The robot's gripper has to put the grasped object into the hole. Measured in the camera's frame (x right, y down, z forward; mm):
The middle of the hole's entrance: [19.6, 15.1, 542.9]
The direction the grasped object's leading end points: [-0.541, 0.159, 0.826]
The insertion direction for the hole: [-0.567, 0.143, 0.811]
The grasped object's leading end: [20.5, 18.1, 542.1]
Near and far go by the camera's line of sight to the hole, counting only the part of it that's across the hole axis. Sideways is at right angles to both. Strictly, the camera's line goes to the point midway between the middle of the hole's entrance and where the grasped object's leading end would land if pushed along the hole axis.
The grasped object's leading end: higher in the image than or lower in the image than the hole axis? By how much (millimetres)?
3.2 mm lower
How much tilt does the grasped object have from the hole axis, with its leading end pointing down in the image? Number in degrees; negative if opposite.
+1.1
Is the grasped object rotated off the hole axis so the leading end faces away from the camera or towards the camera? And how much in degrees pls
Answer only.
1.5° away
